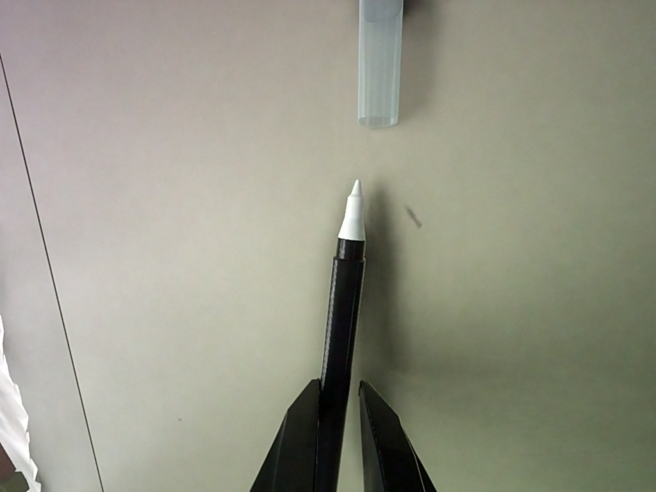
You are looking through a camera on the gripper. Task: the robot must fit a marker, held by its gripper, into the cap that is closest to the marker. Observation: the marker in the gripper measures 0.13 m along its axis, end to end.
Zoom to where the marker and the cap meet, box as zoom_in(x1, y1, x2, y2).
zoom_in(250, 50, 470, 270)
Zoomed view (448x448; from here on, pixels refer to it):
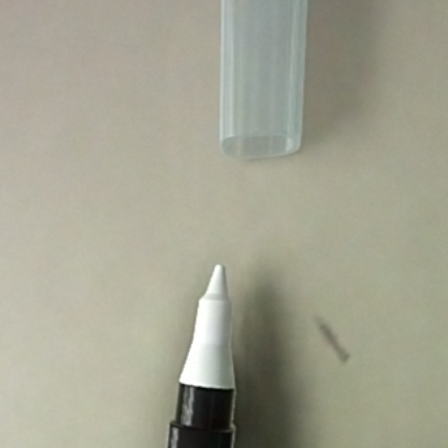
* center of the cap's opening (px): (260, 146)
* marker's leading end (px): (220, 263)
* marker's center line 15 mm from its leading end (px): (209, 368)
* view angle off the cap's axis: 74°
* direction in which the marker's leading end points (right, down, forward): [0.10, -0.99, -0.14]
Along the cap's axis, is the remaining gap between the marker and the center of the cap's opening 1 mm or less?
no
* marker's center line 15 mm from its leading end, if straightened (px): (219, 367)
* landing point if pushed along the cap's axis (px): (222, 149)
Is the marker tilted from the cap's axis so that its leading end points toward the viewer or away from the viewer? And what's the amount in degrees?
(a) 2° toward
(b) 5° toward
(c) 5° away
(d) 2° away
c
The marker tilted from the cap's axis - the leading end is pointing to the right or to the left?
right
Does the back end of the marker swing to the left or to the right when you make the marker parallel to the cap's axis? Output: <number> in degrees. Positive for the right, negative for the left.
+6
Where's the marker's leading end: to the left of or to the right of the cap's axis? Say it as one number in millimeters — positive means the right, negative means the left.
-5.1
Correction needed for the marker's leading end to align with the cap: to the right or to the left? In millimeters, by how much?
5.1 mm right
